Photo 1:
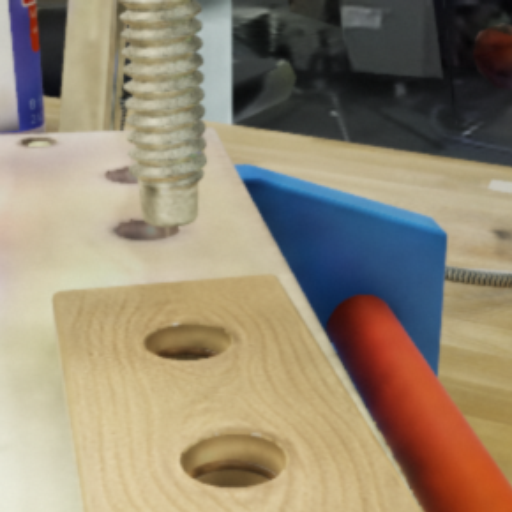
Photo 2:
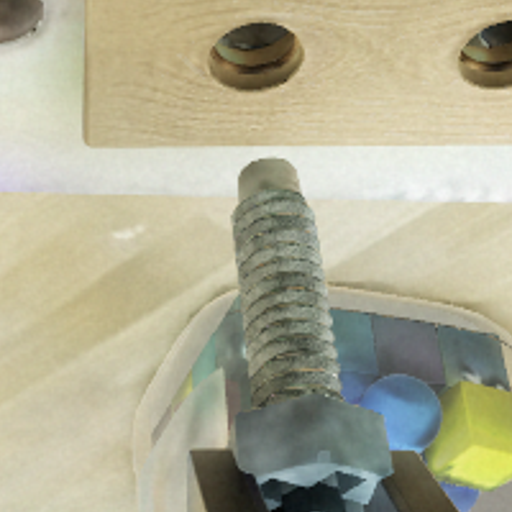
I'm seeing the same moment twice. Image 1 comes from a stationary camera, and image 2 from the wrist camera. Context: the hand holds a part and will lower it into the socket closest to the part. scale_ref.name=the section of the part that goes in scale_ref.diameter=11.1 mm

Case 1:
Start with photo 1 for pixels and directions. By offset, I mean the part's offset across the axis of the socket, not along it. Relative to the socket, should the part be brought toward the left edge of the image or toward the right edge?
It should be brought toward the right edge.
